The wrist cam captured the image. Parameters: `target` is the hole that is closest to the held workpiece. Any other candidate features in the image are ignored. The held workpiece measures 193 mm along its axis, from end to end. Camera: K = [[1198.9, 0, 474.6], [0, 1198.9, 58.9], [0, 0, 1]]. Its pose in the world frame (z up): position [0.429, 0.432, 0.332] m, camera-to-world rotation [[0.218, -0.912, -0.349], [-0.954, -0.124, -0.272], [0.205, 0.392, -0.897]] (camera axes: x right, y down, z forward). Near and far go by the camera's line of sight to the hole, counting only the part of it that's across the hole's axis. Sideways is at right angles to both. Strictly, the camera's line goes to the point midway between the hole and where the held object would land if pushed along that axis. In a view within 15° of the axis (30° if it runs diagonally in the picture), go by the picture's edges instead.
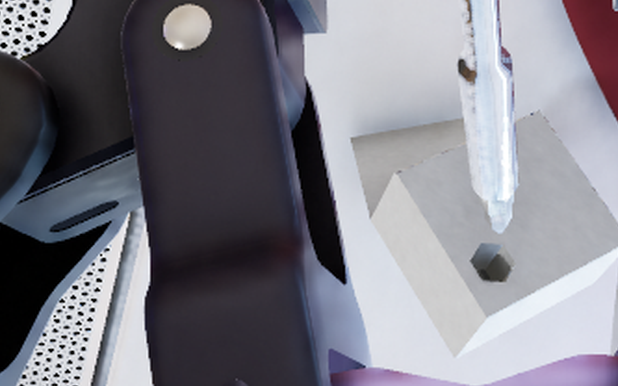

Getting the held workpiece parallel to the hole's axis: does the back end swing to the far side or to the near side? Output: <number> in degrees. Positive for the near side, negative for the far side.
-12.4
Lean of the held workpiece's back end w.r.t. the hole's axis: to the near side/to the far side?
near side
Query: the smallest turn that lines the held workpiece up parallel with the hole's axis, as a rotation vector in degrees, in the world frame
[11, 0, -17]
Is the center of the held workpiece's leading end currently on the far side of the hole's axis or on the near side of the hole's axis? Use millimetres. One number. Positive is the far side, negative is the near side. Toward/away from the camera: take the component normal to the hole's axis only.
-3.0
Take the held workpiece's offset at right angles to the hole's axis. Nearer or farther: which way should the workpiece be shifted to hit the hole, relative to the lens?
Farther
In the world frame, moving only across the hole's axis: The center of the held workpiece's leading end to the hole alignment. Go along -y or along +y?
-y
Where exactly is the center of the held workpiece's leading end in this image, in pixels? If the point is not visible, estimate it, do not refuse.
(499, 230)
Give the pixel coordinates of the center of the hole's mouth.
(493, 262)
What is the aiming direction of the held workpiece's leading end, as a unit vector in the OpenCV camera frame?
[0.06, 0.55, 0.83]
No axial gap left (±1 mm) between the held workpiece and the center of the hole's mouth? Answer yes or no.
no
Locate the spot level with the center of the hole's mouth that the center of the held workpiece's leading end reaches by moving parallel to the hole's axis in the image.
(475, 264)
